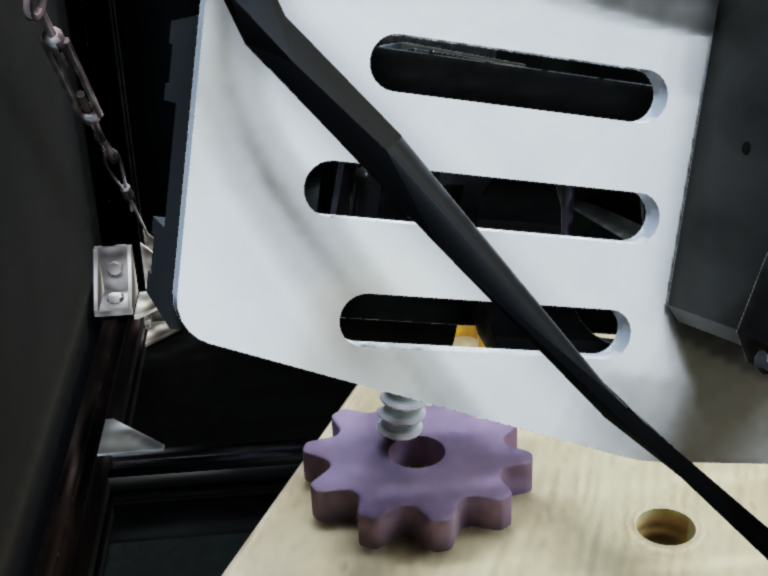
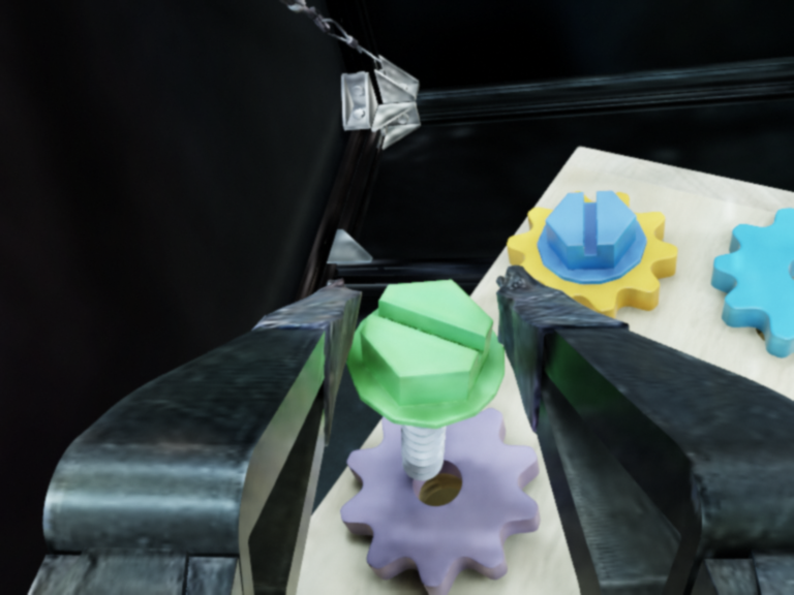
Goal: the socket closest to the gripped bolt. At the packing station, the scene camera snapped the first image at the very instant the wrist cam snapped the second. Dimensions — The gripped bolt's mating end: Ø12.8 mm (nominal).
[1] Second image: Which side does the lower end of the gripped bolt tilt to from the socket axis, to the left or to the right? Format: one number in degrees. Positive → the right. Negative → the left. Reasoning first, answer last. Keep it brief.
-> Lower end at (422, 462)
50 mm back along its center line: (426, 354)
If it were straight, that would be at (377, 354)
The difference has a component of 45.0 px to the right
At about 4.67 px/mm, that's 45.0 / 4.67 = 9.6 mm
Its upper end leans asin(9.6 / 50) = 11° that way, so its lower end points to the left
So: -11
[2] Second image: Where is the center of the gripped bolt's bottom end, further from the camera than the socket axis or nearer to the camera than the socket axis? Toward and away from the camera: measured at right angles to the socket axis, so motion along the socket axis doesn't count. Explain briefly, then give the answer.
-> The second image: lower end at (422, 462), socket at (437, 482)
The first image: lower end at (398, 431), socket at (416, 451)
Let g be the gap along the axis, d the offset away from the second image's camera, and s the offset to the right in the second image
s ≈ -1.7 mm
In the second image it looks 6.1 mm out along the axis: 0.47 g + 0.89 d + 0.01 s = 6.1
In the first image it looks 4.8 mm out along the axis: 0.83 g + 0.46 d + 0.32 s = 4.8
Solving: g = 3.7 mm, d = 4.9 mm
So: Further
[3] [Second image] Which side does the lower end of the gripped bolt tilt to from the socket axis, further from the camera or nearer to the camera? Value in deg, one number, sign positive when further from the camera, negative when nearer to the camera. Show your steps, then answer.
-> Lower end at (422, 462)
50 mm back along its center line: (426, 354)
If it were straight, that would be at (377, 354)
The difference has a component of 15.7 px nearer to the camera
At about 3.69 px/mm, that's 15.7 / 3.69 = 4.3 mm
Its upper end leans asin(4.3 / 50) = 5° that way, so its lower end points further from the camera
So: 5
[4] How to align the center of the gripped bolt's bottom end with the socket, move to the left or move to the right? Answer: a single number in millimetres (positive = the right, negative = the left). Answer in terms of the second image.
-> 1.7
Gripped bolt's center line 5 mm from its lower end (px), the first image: (402, 413)
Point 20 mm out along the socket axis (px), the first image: (414, 377)
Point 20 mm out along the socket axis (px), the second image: (422, 445)
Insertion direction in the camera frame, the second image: [0.22, 0.64, 0.74]
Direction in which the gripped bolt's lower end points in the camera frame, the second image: [0.01, 0.64, 0.77]
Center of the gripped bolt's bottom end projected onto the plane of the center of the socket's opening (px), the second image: (425, 469)
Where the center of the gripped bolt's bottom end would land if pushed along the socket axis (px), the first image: (398, 444)
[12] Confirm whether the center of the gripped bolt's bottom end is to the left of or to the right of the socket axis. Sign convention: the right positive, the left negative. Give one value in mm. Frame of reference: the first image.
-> -4.2
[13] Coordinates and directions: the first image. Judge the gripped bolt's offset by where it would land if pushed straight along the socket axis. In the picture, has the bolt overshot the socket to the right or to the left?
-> It has overshot to the left.
